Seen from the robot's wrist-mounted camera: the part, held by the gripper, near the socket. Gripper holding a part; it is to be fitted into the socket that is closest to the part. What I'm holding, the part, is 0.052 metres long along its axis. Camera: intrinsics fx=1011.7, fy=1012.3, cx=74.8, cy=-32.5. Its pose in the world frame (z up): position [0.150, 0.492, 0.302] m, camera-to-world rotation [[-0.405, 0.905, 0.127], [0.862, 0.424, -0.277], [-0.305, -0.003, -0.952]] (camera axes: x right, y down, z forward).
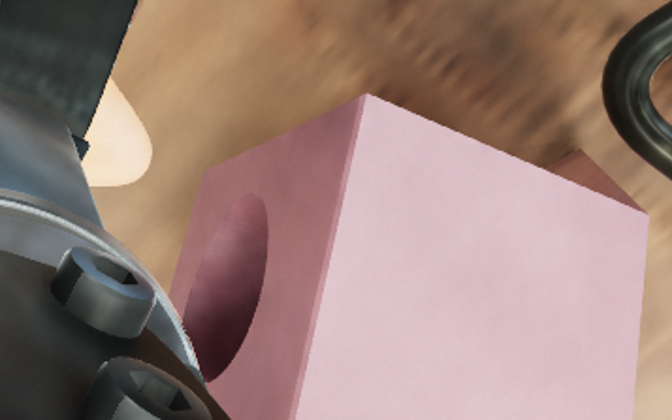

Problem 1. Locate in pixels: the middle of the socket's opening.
[223, 288]

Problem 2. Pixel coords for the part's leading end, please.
[148, 167]

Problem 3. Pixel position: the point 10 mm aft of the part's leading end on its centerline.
[95, 138]

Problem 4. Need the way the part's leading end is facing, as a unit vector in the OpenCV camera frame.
[0.88, 0.46, -0.08]

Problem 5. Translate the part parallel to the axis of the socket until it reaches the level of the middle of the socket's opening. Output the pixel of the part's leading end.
[275, 220]

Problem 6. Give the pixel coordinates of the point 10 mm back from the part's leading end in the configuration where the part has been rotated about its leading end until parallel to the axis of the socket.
[93, 144]

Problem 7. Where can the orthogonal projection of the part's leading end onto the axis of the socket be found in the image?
[102, 239]

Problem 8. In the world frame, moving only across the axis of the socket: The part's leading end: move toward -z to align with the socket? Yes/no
yes

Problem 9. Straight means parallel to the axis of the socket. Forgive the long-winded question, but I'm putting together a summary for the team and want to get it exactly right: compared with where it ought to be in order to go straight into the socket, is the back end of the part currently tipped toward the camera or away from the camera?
Away

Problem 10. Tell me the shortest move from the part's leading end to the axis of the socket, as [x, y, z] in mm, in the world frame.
[17.7, -3.0, -7.4]

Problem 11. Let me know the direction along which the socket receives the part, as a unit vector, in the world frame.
[0.00, 0.93, -0.37]

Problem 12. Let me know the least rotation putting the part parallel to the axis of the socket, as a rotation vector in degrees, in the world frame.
[-11, 1, 3]

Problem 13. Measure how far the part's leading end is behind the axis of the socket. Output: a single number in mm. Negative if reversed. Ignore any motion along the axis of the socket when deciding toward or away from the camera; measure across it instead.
-13

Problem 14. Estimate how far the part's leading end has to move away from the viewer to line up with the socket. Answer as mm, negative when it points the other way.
13

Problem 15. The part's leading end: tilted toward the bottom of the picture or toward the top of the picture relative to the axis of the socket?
down

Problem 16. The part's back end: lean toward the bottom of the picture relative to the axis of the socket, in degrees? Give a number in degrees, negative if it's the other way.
-6

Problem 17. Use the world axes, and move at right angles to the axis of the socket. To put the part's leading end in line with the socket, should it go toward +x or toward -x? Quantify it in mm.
+x, 18 mm

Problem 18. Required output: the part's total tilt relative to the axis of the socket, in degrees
11°
